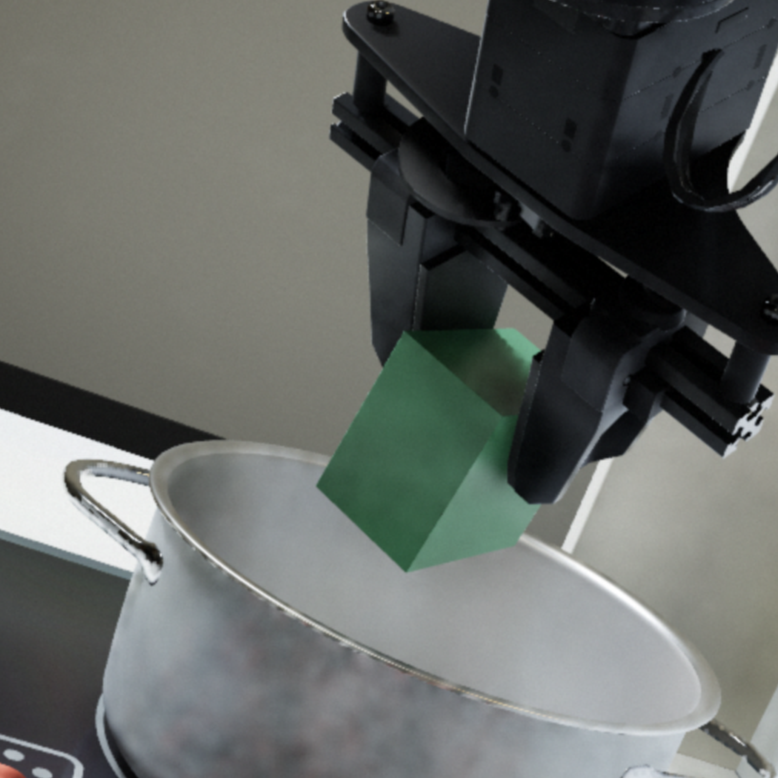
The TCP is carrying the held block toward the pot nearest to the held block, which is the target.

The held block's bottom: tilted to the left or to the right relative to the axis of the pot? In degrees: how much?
8° left

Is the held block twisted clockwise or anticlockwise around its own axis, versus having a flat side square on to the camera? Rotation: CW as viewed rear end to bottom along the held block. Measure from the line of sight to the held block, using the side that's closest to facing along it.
Clockwise

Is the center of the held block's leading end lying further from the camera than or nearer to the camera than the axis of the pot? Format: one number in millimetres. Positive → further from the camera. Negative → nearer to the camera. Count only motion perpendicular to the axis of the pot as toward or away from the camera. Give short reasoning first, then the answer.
Bottom at [418, 517], pot at [441, 569]
Gap along the axis ≈ 8.5 mm
Pushed straight in, it lands at [402, 555]
Its miss has a component of 2.1 px nearer to the camera
Scale that way ≈ 1.42 px/mm
Offset = 2.1 / 1.42 = 1.5 mm
So: -1.5

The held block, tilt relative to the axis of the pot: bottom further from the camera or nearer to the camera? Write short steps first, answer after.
If it were straight, the held block would be seen about 75° from end-on
It's seen about 64° from end-on
Its rear end leans 75 - 64 = 11° nearer to the camera, so its bottom points further from the camera
So: Further

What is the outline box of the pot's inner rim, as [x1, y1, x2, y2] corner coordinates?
[166, 446, 705, 721]

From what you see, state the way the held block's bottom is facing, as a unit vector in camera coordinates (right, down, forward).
[-0.49, 0.79, 0.37]

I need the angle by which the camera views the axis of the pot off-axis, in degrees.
74

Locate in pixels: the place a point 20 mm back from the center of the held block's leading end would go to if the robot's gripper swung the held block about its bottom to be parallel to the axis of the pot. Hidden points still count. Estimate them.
[456, 425]

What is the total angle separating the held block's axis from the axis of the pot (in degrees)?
14
